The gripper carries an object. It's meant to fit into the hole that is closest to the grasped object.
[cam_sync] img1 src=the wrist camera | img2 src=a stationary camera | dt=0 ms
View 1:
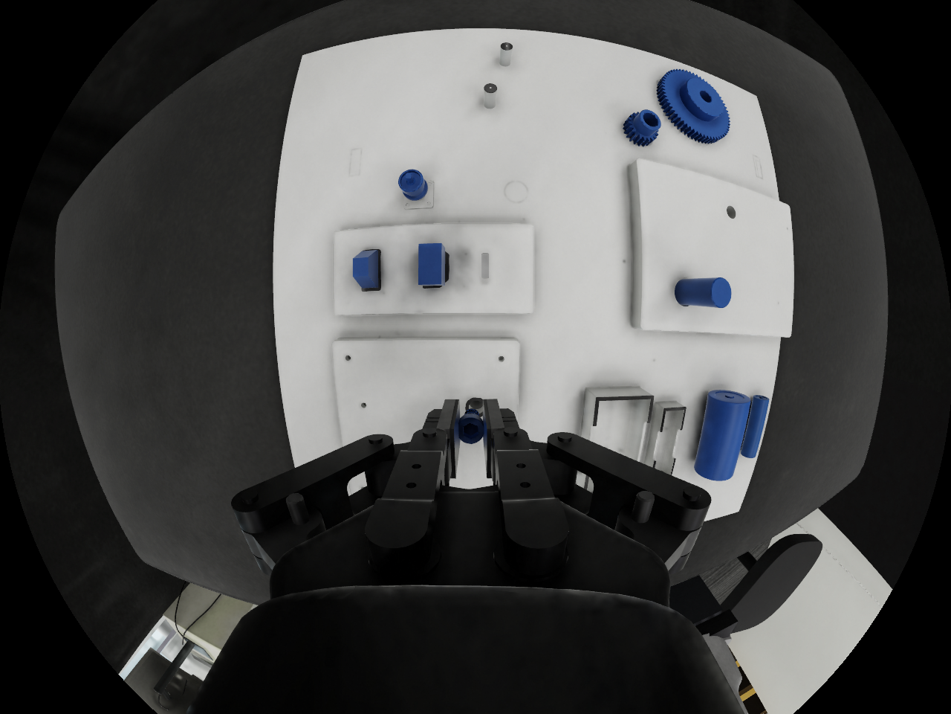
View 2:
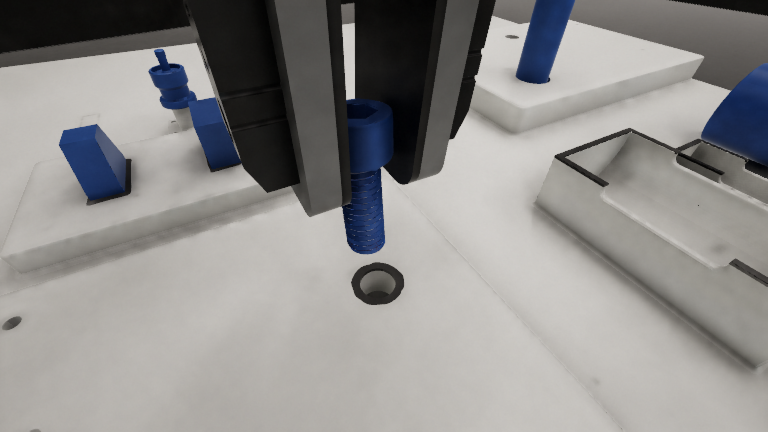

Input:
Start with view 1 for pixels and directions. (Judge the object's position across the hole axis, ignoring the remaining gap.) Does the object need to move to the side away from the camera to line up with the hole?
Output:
Yes
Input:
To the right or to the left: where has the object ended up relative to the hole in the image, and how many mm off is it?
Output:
To the left, 2.3 mm
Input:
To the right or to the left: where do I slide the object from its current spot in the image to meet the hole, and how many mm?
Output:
To the right, 2.3 mm
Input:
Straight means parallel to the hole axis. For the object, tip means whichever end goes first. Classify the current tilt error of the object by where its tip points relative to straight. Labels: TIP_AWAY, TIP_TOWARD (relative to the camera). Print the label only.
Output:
TIP_AWAY
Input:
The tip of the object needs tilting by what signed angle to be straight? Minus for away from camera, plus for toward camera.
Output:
+6°
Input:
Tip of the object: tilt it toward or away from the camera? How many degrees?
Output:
Toward, 6°
